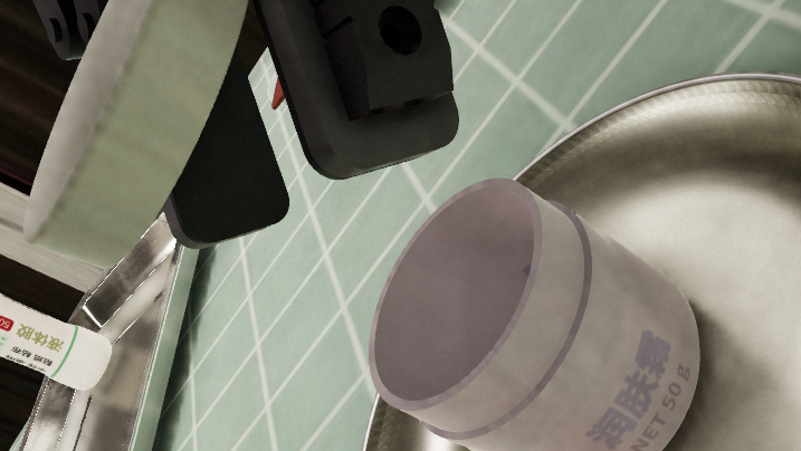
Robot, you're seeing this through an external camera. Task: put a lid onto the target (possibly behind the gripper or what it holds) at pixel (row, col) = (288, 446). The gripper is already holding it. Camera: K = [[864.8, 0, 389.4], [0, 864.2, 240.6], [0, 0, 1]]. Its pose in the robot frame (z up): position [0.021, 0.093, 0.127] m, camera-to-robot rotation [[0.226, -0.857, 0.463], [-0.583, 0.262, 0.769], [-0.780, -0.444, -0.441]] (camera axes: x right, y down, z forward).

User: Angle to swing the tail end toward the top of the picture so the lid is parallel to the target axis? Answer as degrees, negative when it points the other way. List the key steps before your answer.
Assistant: Leading end at (168, 104)
10 mm back along its center line: (104, 75)
If it were straight, that would be at (107, 69)
The difference has a component of 6.6 px toward the bottom of the picture
At about 6.89 px/mm, that's 6.6 / 6.89 = 1.0 mm
Its tail end leans asin(1.0 / 10) = 6° that way, so its leading end points toward the top of the picture
=> 6
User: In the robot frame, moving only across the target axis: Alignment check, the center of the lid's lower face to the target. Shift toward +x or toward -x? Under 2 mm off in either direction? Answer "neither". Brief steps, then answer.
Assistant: Move toward the bottom of the picture ≈ 3.9 mm, along [-0.86, 0.51, 0.00]
Move away from the viewer ≈ -2.1 mm, along [0.51, 0.86, 0.00]
x: 3.9 × -0.86 + -2.1 × 0.51 = -4.4 mm
=> -x
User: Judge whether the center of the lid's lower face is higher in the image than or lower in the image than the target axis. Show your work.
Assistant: Leading end at (168, 104), target at (446, 288)
Gap along the axis ≈ 56.8 mm
Pushed straight on, it lands at (451, 267)
Its miss has a component of 21.7 px toward the top of the picture
Scale that way ≈ 5.61 px/mm
Offset = 21.7 / 5.61 = 3.9 mm
=> Higher
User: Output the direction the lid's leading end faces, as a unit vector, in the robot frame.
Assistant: [0.09, -0.03, -1.00]
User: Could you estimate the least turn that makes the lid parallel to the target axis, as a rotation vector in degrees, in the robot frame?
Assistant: [2, 5, 0]
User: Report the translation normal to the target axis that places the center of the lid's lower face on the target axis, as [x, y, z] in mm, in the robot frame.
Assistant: [-4.4, 0.2, 0.0]
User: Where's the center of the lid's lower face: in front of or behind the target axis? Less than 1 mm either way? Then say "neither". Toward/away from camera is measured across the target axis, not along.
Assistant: Behind
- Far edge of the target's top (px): (396, 258)
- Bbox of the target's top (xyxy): [368, 176, 540, 410]
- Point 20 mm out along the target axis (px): (356, 238)
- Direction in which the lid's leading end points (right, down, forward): [0.81, 0.35, 0.46]
